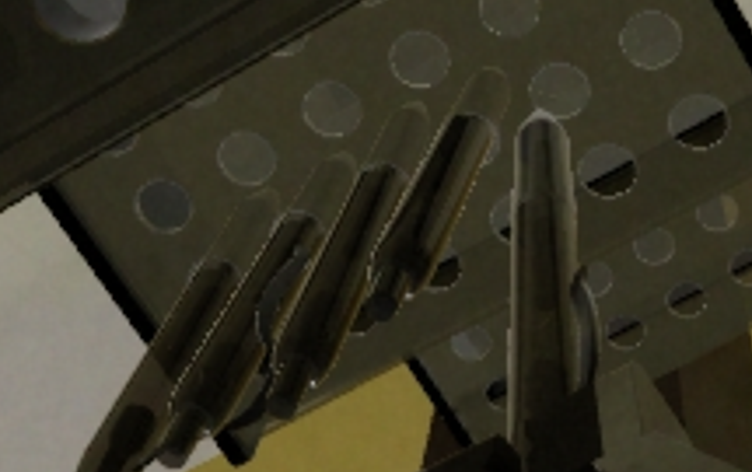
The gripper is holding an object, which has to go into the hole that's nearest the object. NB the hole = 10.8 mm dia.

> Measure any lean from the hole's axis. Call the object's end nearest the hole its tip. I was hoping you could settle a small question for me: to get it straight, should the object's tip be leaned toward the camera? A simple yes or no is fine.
No

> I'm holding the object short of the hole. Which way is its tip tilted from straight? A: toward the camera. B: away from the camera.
A

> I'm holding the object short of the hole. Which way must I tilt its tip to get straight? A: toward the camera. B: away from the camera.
B

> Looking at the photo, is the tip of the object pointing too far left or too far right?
It's pointing too far left.

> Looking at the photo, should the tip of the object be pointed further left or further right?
It should be pointed further right.

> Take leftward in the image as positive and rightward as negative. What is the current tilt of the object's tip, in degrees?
3°

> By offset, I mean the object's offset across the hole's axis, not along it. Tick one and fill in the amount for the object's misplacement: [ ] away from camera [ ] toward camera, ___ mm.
Away from camera, 4 mm

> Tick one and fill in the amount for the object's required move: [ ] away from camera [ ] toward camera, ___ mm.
Toward camera, 4 mm

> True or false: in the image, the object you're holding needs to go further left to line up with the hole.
False

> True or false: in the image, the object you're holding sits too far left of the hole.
True
